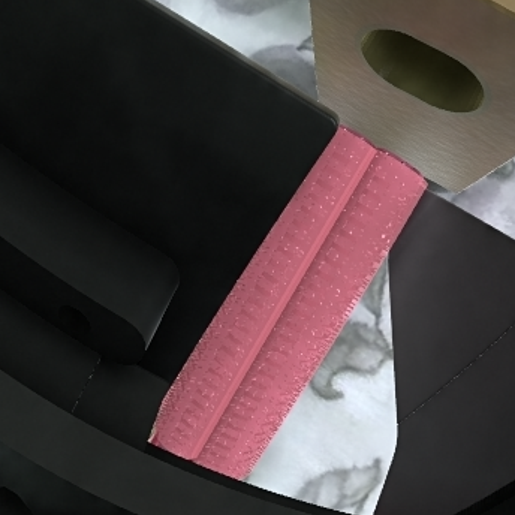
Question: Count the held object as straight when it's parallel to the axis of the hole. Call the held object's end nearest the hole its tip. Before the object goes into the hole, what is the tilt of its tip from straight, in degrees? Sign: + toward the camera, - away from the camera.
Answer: +8°

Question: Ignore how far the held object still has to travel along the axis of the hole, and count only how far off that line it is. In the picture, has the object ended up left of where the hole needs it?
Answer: Yes

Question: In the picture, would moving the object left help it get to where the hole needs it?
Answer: No

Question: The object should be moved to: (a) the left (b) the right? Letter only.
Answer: b

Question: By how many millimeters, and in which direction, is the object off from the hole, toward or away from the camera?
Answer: 8 mm away from the camera

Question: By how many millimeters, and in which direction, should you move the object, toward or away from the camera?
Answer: 8 mm toward the camera

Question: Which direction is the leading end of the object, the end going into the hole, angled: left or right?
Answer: right

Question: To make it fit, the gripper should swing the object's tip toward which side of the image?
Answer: Left
